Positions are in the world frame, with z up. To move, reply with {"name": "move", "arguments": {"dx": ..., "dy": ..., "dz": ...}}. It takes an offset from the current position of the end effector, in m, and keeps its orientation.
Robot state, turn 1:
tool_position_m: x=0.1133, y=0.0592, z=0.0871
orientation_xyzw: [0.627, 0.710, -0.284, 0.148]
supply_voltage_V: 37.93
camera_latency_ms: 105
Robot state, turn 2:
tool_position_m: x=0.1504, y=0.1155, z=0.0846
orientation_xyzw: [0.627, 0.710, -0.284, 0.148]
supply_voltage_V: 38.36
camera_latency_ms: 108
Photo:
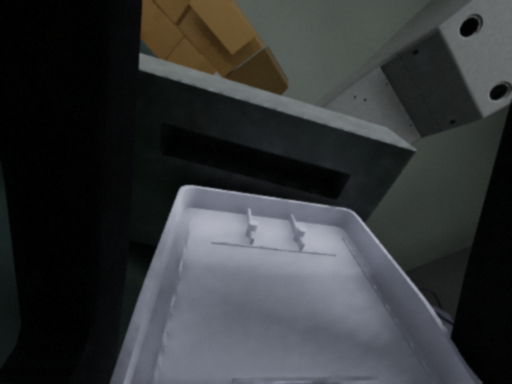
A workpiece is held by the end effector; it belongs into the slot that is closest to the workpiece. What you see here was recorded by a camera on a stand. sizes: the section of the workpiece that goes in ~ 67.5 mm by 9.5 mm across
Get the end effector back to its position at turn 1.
{"name": "move", "arguments": {"dx": -0.0371, "dy": -0.0563, "dz": 0.0025}}
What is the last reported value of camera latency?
108 ms
